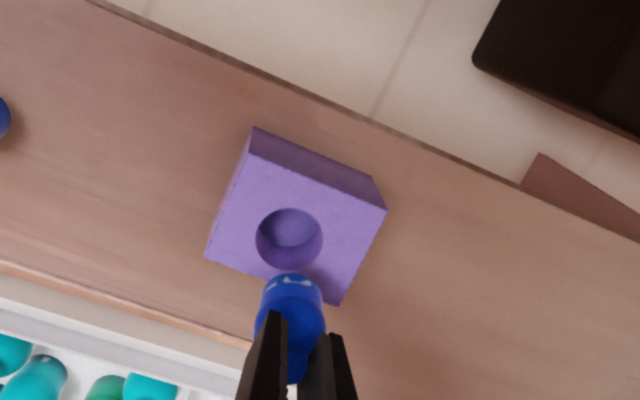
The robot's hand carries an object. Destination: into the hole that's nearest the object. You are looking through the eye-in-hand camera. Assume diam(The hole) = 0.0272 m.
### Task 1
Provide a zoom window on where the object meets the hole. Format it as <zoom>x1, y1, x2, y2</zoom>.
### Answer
<zoom>210, 150, 450, 390</zoom>
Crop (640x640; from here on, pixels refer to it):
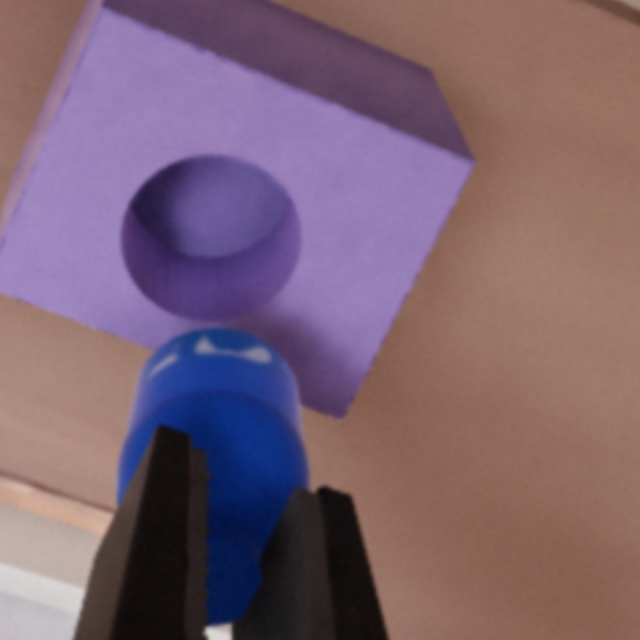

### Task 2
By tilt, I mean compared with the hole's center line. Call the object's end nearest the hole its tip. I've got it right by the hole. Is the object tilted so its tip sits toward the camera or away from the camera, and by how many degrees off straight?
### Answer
Tip toward the camera, 5.2°

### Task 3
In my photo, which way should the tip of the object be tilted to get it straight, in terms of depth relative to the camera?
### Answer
Away from the camera

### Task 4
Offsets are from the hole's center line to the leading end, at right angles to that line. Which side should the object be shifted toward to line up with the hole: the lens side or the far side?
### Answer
the lens side

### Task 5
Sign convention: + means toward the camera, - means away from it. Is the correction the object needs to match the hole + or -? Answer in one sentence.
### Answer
The correction is +.

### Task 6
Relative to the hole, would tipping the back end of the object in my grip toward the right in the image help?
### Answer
Yes

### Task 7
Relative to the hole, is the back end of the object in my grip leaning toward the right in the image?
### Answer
No
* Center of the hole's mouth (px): (211, 239)
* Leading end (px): (216, 395)
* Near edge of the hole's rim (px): (208, 154)
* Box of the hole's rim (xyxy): [120, 155, 301, 321]
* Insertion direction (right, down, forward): [-0.06, -0.33, 0.94]
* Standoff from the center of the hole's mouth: 17.6 mm
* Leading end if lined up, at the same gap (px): (213, 289)
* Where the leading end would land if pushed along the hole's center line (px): (214, 340)
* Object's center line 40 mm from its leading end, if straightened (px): (222, 556)
